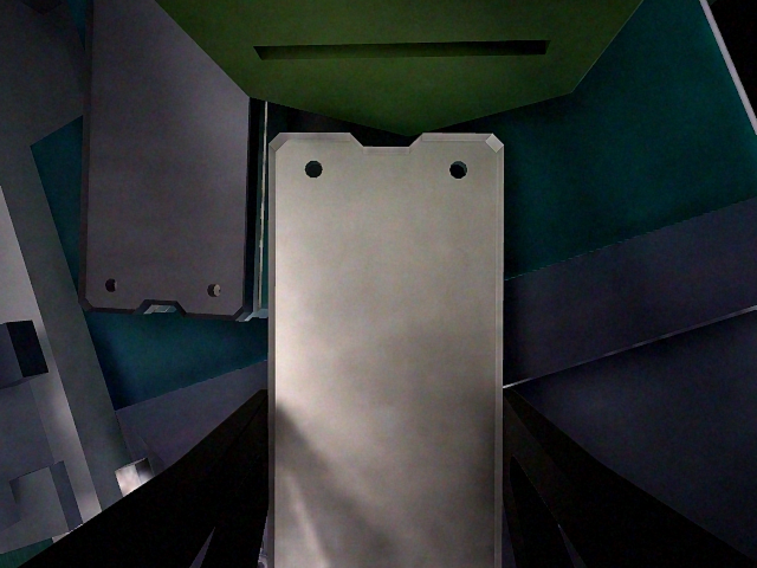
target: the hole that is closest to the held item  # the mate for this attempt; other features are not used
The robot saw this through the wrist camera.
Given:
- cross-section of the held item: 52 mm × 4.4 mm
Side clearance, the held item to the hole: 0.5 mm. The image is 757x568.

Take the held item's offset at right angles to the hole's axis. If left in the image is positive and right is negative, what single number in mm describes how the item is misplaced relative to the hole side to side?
+1.9 mm

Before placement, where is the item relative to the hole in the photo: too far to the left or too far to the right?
It's too far to the left.

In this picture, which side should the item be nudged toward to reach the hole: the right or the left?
It should be nudged toward the right.

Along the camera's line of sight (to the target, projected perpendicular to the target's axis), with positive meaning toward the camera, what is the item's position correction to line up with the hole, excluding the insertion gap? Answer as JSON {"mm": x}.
{"mm": 19.6}

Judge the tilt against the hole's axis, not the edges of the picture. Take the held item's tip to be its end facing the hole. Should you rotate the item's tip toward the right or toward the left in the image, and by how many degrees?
Toward the right, 1.5°

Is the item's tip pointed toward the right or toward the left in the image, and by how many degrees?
Toward the left, 1.5°

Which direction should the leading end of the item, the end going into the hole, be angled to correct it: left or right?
right
